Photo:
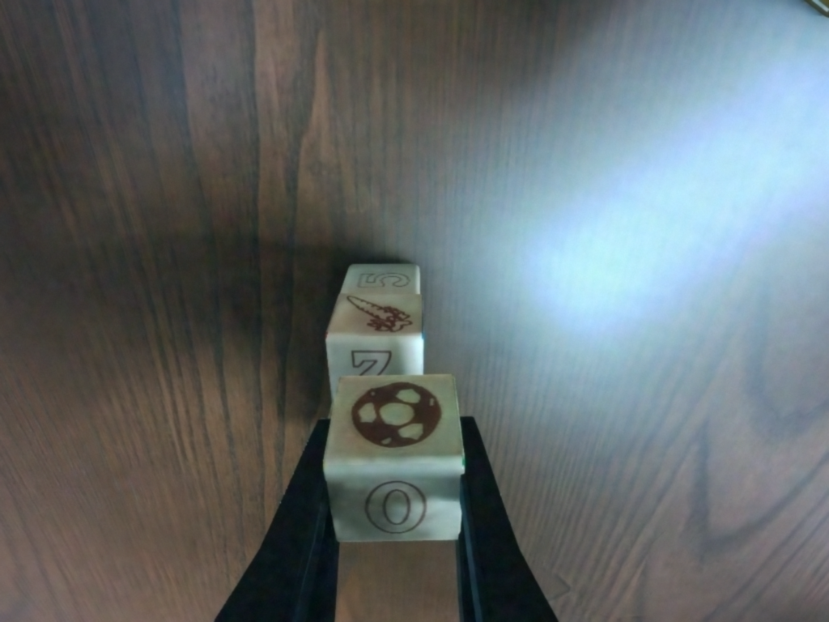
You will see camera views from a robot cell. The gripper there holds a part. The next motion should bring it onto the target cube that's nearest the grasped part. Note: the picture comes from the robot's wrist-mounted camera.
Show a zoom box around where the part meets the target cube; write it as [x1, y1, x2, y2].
[270, 310, 540, 580]
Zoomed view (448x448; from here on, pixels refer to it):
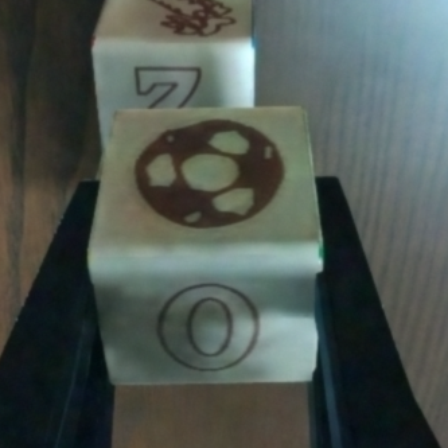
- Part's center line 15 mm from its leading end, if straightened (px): [208, 235]
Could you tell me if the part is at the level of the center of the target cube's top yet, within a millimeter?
No
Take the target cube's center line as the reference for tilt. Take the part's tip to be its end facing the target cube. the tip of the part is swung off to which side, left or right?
left
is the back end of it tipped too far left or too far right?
right
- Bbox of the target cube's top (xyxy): [89, 42, 256, 168]
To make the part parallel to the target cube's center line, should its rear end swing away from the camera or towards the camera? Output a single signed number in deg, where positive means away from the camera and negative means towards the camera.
-5
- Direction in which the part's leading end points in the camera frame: [-0.01, -0.55, 0.84]
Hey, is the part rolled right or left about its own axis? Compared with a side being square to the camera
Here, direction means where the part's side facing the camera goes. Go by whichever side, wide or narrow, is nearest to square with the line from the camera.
Left
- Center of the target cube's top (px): [175, 108]
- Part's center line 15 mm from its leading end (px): [211, 240]
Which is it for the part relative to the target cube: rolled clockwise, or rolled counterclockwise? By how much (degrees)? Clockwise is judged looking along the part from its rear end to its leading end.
Counterclockwise, 1 degree
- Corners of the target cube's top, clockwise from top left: [89, 42], [256, 44], [253, 168], [101, 166]
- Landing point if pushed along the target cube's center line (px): [216, 108]
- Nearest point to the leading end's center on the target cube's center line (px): [167, 168]
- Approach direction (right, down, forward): [0.01, -0.48, 0.88]
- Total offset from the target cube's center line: 8 mm
